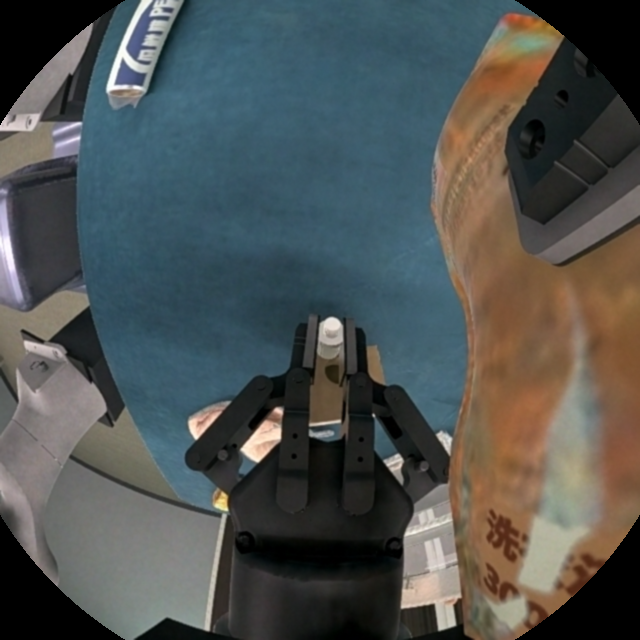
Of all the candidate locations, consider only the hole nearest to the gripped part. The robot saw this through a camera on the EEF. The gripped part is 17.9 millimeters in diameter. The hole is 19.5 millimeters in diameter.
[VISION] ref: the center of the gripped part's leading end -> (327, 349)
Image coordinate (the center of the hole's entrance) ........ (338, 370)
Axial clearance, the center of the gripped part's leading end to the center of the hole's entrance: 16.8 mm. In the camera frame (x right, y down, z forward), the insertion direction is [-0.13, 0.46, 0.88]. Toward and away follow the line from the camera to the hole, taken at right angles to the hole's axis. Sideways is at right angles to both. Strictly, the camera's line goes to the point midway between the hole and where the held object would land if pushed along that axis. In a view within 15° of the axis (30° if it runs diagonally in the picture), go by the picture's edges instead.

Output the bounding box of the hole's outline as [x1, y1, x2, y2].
[324, 357, 352, 384]
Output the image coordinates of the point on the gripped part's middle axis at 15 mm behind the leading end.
(330, 336)
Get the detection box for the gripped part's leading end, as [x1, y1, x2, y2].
[316, 339, 339, 359]
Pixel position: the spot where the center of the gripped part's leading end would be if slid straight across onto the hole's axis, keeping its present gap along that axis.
(343, 363)
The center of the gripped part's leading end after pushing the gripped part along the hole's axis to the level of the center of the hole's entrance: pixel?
(324, 358)
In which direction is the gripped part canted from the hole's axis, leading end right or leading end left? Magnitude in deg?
8 degrees right
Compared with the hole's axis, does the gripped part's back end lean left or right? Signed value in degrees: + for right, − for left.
-8
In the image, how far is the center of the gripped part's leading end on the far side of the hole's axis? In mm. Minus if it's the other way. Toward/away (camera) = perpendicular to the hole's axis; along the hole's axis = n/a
2.8
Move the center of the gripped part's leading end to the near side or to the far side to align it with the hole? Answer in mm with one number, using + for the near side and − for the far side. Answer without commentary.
2.8
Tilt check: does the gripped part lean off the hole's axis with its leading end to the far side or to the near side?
Near side
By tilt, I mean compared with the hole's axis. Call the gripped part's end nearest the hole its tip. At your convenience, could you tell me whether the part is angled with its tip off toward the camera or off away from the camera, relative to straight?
Toward
